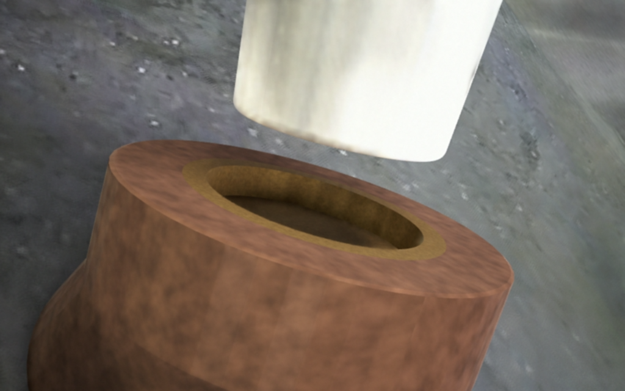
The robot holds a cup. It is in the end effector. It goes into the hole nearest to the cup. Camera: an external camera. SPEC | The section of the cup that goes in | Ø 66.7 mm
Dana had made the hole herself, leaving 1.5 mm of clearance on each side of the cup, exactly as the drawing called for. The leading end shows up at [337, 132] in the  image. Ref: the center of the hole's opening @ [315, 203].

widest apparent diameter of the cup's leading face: 214 px
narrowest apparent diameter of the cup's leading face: 30 px
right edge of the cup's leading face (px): [441, 158]
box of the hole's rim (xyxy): [205, 165, 423, 249]
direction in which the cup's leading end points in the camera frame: [-0.23, 0.94, 0.23]
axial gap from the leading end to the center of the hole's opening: 23 mm
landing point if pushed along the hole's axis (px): [316, 203]
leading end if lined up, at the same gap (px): [337, 132]

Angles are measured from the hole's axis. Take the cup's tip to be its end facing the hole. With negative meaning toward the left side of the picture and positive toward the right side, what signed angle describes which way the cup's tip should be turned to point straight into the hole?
-3°

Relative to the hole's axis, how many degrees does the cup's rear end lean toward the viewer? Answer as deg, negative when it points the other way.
0
